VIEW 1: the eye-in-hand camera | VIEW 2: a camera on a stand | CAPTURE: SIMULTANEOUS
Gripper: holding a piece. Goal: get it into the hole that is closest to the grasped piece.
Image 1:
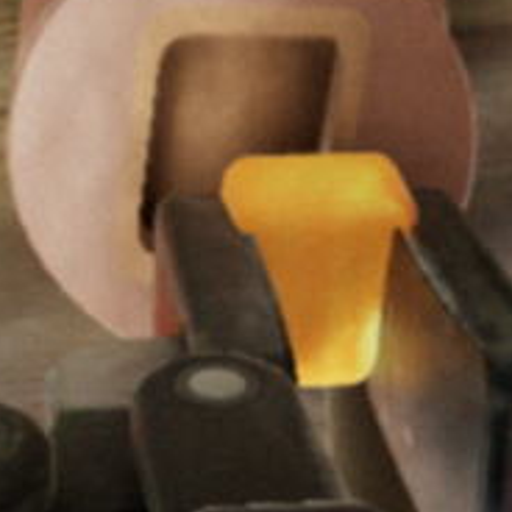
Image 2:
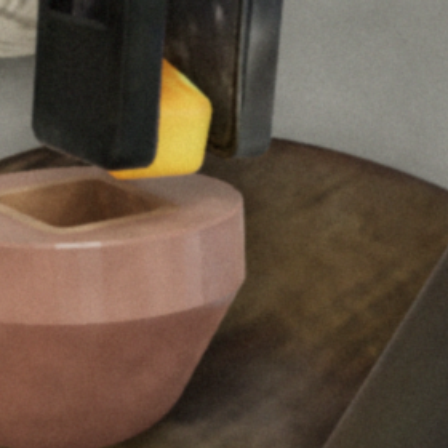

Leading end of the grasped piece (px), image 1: (292, 233)
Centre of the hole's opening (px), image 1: (240, 147)
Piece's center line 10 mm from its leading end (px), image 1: (309, 298)
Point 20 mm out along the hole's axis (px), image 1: (253, 208)
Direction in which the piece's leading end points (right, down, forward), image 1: [-0.04, -0.48, 0.88]
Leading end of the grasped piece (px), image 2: (126, 150)
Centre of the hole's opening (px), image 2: (77, 202)
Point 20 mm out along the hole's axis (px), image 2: (71, 66)
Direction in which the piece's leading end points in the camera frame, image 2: [-0.18, 0.87, 0.46]
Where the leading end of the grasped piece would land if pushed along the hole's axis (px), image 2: (129, 204)
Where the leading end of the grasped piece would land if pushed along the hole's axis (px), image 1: (285, 208)
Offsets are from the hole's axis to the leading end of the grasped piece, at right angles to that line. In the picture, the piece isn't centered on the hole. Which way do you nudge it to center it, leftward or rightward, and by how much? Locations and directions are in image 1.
Leftward, 2.9 mm
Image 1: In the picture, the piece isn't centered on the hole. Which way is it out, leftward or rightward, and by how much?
Rightward, 2.9 mm
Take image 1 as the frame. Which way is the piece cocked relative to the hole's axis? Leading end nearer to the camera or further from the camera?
Nearer
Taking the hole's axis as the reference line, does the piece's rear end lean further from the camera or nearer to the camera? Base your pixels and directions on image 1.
Further
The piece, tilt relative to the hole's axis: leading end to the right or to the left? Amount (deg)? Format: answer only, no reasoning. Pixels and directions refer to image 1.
0°
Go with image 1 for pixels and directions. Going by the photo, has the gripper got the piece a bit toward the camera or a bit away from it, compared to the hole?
A bit away from the camera, 7.3 mm.
